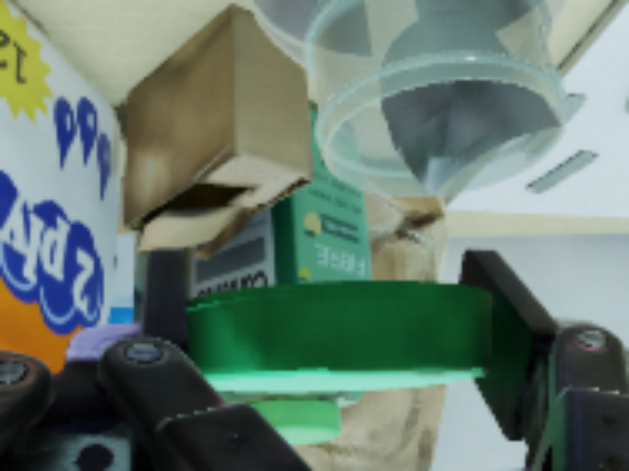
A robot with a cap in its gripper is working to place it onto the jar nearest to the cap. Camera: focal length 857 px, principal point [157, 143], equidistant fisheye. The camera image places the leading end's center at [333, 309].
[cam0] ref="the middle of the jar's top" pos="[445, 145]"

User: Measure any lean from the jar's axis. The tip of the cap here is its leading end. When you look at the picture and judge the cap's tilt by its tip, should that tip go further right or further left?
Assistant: The tip should go further left.
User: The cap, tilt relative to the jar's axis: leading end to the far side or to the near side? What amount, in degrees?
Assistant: 9° to the near side
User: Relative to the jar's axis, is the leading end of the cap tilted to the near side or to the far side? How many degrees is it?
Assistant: 9° to the near side
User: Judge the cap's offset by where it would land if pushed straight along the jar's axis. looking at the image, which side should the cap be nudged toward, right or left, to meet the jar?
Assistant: right
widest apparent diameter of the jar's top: 245 px
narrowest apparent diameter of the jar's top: 115 px
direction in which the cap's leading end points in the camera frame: [0.02, -0.94, 0.34]
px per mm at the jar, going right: 4.8
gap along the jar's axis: 34.4 mm
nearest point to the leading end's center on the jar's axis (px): [466, 304]
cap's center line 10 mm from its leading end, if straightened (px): [336, 361]
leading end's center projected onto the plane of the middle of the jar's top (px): [322, 147]
